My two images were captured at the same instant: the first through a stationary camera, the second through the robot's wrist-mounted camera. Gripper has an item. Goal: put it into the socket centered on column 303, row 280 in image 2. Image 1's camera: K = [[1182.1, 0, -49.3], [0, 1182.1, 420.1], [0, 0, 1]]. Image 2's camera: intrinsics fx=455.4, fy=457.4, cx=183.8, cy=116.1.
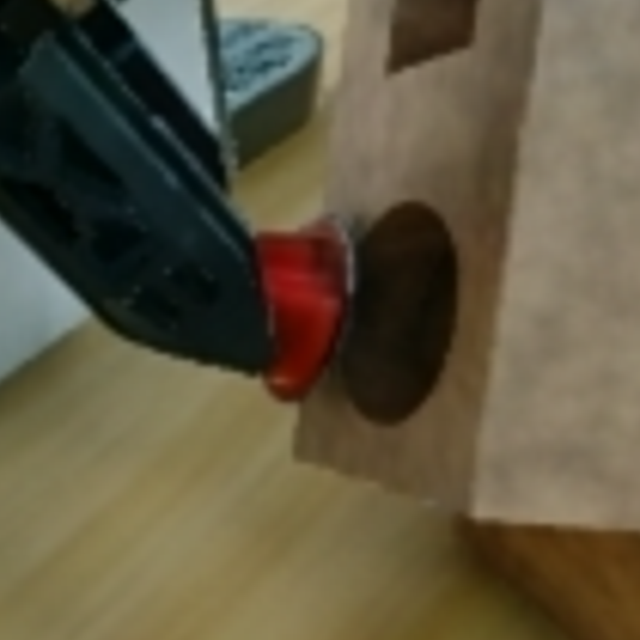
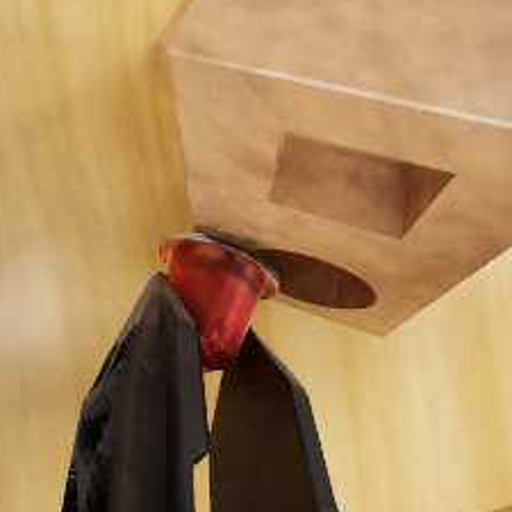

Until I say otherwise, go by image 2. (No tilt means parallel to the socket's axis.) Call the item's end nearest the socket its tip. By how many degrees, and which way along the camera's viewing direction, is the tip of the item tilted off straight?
6° away from the camera
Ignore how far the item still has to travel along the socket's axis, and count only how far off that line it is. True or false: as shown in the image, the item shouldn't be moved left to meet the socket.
True
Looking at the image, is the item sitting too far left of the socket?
Yes
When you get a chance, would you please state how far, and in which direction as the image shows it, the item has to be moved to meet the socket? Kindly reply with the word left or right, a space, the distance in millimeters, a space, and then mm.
right 24.5 mm
